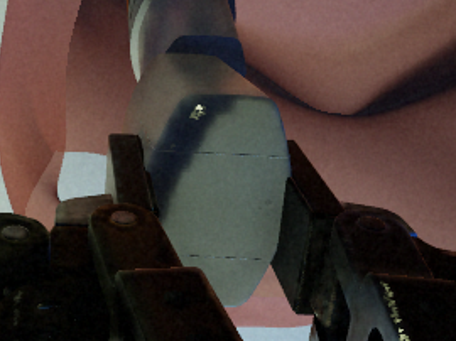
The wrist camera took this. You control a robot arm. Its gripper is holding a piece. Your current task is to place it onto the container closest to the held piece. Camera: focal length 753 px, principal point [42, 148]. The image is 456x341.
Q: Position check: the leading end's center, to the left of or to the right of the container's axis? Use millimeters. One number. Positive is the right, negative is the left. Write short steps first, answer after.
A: Leading end at [178, 141], container at [193, 97]
Gap along the axis ≈ 13.2 mm
Pushed straight on, it lands at [172, 107]
Its miss has a component of 22.4 px to the left
Scale that way ≈ 3.82 px/mm
Offset = 22.4 / 3.82 = 5.9 mm
Final answer: -5.9
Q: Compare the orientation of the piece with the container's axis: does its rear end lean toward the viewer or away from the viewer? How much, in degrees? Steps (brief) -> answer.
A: If it were straight, the piece would be seen about 45° from end-on
It's seen about 20° from end-on
Its rear end leans 45 - 20 = 25° toward the viewer, so its leading end points away from the viewer
Final answer: Toward, 25°
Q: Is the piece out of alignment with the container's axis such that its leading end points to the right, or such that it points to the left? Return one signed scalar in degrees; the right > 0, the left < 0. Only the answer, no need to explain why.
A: -7
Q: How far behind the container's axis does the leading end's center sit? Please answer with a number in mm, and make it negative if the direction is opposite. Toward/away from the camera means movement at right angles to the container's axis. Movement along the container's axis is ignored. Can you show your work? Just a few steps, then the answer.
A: Leading end at [178, 141], container at [193, 97]
Gap along the axis ≈ 13.2 mm
Pushed straight on, it lands at [172, 107]
Its miss has a component of 5.6 px away from the viewer
Scale that way ≈ 2.78 px/mm
Offset = 5.6 / 2.78 = 2.0 mm
Final answer: +2.0
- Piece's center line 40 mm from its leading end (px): [211, 199]
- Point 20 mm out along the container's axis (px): [203, 150]
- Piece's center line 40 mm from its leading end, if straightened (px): [198, 269]
